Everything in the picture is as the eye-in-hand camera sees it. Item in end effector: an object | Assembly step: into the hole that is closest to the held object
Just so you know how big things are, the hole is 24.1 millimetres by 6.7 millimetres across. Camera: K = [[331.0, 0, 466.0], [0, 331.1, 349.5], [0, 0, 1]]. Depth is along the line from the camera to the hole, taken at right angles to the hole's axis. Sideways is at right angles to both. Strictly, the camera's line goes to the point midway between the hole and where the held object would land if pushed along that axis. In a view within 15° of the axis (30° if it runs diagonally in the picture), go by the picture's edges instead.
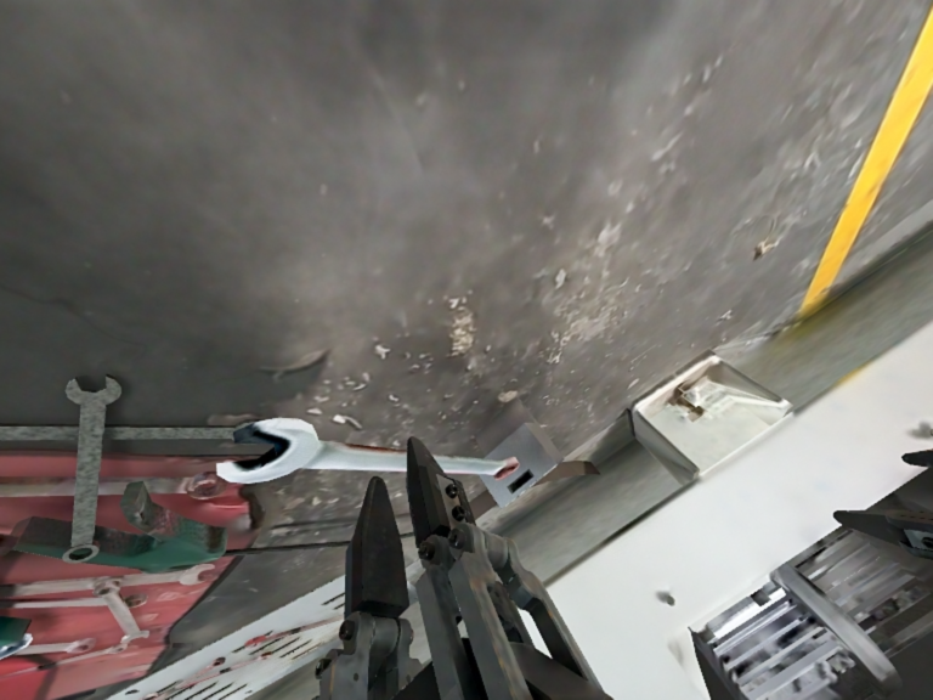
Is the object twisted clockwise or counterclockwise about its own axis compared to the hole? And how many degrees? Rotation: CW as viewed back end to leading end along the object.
0 degrees
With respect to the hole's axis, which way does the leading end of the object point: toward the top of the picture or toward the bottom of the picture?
Down
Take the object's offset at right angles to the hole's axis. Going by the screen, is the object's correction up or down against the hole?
The correction is down on the screen.
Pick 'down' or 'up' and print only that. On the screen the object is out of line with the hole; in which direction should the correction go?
down
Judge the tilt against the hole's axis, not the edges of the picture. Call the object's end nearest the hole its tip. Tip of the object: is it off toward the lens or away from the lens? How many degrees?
Toward the lens, 2°
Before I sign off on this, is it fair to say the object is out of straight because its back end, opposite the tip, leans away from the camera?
Yes
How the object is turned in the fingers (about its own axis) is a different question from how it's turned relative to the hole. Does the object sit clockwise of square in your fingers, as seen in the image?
Yes
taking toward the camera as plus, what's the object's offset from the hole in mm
+10.0 mm
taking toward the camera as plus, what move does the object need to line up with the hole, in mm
-10.0 mm
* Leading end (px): (511, 468)
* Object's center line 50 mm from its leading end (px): (482, 467)
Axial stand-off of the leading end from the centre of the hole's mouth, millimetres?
Hard to tell at this size: about 20 to 54 mm. A closer look would settle it.
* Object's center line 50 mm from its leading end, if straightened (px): (489, 477)
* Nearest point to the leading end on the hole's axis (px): (508, 488)
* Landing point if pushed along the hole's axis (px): (523, 464)
